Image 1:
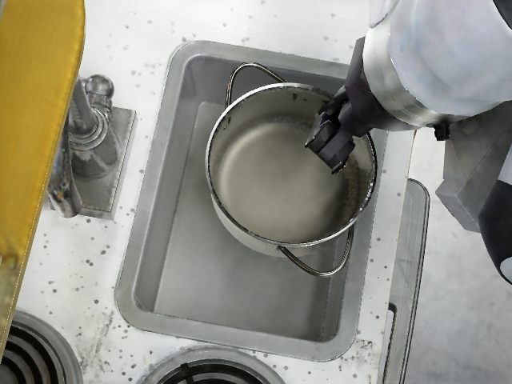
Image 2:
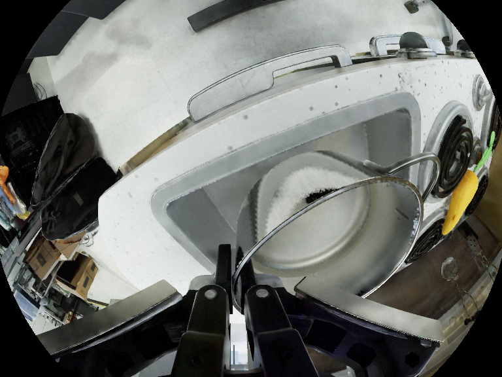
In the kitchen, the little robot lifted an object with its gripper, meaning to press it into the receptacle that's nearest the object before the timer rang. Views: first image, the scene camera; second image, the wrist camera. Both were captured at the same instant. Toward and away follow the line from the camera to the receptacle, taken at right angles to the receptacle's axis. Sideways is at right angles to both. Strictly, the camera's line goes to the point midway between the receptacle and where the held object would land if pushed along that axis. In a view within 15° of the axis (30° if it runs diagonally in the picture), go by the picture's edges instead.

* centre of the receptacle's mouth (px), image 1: (258, 191)
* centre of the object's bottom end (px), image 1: (284, 187)
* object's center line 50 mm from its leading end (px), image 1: (290, 167)
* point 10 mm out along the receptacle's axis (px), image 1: (259, 187)
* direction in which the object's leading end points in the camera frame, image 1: [-0.06, 0.29, 0.95]
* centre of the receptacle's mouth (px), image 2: (315, 225)
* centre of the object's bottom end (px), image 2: (308, 218)
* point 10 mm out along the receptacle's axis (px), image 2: (319, 233)
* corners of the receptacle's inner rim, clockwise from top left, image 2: (159, 207), (410, 105), (399, 228), (242, 289)
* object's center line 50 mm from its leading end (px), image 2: (335, 265)
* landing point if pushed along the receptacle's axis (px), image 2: (306, 213)
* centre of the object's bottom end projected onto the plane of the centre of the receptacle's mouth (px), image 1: (284, 190)

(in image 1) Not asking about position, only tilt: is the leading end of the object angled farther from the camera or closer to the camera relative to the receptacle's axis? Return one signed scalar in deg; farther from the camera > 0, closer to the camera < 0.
+5

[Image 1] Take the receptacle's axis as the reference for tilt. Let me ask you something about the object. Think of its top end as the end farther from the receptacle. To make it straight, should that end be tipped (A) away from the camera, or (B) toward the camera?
A

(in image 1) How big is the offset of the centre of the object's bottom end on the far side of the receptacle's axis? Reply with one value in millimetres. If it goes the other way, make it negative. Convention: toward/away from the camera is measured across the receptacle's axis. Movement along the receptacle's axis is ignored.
+3

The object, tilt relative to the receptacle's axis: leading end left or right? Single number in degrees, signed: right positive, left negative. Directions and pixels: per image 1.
-3

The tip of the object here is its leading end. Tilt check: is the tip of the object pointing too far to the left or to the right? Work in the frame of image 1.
left

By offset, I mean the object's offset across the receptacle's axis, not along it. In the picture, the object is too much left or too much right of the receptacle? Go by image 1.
Too much right

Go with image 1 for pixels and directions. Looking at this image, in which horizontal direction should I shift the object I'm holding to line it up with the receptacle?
To the left.

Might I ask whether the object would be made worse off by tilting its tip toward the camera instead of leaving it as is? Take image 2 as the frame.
No

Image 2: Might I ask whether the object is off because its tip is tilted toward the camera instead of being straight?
No

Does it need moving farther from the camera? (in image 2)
Yes.

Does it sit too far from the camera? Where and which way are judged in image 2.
No.

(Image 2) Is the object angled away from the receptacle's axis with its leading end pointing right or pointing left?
left
